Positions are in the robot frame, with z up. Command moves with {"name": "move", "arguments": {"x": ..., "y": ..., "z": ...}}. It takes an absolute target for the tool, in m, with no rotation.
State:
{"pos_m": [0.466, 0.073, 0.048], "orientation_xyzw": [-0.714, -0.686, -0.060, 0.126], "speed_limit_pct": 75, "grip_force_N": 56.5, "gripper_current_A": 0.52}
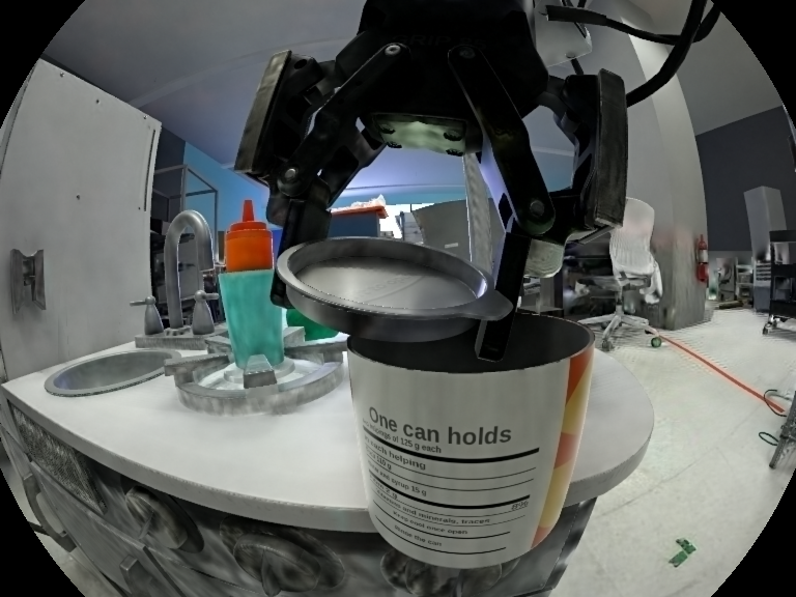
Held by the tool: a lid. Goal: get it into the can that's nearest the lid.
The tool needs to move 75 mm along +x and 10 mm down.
{"name": "move", "arguments": {"x": 0.541, "y": 0.073, "z": 0.038}}
